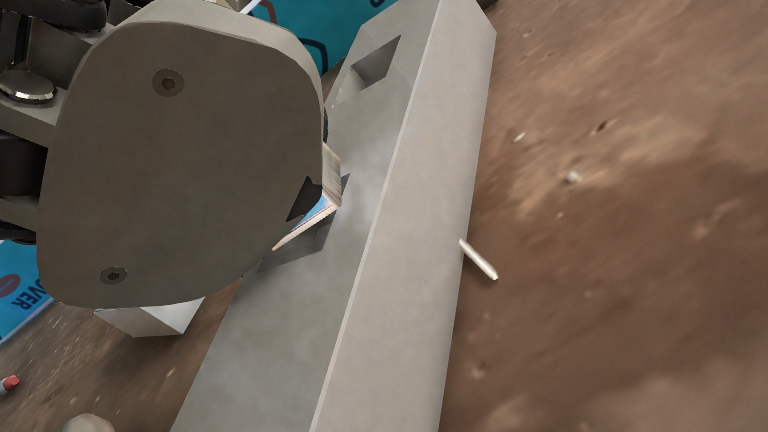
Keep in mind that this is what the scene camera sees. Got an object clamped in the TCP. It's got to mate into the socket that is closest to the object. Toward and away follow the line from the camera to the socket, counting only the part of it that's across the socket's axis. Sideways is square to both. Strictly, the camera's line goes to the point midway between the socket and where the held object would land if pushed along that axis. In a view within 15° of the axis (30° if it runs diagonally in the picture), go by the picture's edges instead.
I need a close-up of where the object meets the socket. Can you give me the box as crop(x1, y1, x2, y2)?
crop(190, 30, 430, 270)
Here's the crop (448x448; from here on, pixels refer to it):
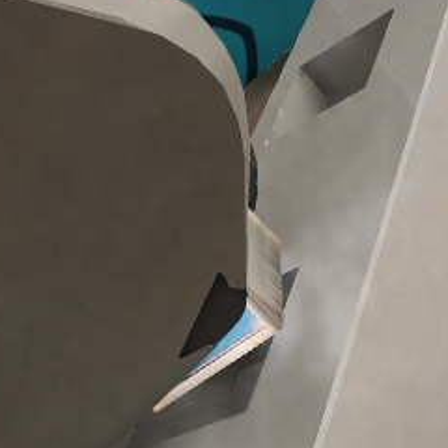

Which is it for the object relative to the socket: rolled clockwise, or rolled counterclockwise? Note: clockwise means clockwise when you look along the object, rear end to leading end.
counterclockwise

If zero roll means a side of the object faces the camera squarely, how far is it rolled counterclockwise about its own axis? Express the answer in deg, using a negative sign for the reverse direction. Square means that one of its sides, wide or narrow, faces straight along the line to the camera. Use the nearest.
-24

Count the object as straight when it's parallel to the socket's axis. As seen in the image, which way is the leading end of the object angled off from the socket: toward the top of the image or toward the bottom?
bottom

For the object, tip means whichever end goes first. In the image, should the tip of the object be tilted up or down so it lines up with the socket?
up

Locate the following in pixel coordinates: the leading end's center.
(220, 322)

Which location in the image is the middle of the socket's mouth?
(212, 360)

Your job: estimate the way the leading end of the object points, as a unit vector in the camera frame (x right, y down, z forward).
[0.58, 0.64, 0.50]

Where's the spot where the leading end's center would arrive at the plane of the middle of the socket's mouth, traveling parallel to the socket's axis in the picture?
(231, 333)
